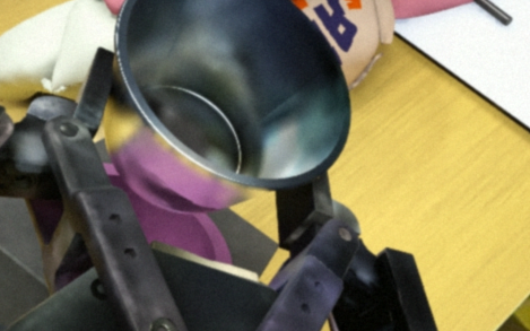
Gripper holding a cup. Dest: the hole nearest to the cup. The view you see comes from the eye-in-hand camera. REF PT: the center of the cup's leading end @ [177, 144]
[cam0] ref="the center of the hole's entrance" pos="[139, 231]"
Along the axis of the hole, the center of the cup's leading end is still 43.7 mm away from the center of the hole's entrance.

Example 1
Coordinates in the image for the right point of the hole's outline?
[214, 273]

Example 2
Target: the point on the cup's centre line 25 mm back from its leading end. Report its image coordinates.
[205, 111]

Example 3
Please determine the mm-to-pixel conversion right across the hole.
2.4

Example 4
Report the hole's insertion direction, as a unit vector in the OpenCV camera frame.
[-0.45, 0.75, 0.48]

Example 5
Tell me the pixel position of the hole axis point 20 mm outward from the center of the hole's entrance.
[159, 196]

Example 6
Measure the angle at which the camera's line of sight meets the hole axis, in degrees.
53

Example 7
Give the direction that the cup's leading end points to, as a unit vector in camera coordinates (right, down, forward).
[-0.42, 0.41, 0.81]

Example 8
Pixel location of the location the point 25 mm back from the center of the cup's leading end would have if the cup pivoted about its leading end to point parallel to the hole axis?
[207, 90]

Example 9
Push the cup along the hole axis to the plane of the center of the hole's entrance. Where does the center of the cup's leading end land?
[131, 226]

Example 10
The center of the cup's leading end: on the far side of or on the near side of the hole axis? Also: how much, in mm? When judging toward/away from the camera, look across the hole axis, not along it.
0.8 mm to the far side

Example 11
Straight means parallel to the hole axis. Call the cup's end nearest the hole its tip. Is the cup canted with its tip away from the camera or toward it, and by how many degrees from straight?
Tip away from the camera, 27°

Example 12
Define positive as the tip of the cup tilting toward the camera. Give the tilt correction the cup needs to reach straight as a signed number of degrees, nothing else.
27
